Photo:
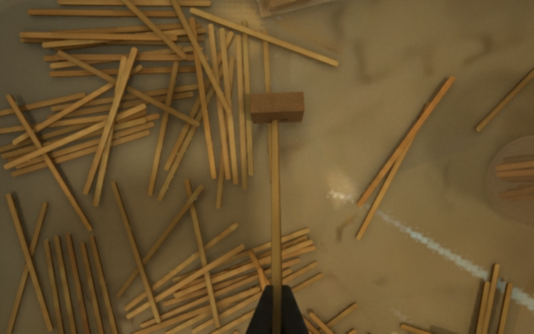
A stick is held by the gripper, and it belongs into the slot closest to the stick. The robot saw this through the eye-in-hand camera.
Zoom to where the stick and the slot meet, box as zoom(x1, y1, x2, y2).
zoom(220, 90, 320, 190)
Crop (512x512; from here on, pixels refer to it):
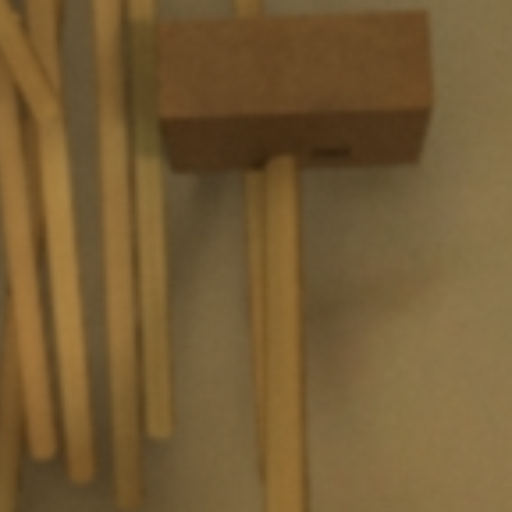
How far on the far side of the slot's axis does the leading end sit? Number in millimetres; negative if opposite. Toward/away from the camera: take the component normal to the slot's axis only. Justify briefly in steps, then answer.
Leading end at (282, 159), slot at (332, 152)
Gap along the axis ≈ 2.7 mm
Pushed straight in, it lands at (281, 141)
Its miss has a component of 13.5 px to the near side
Scale that way ≈ 2.92 px/mm
Offset = 13.5 / 2.92 = 4.6 mm
=> -4.6
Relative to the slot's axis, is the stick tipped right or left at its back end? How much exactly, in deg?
0°
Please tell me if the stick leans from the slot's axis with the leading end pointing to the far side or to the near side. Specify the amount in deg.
25° to the far side
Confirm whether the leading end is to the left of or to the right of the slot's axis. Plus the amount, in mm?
7.4 mm left
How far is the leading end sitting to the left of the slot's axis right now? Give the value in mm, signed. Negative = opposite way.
+7.4
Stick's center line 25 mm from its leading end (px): (283, 283)
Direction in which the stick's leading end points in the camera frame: [0.01, -0.78, 0.63]
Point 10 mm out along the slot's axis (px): (335, 215)
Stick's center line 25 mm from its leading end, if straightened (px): (288, 323)
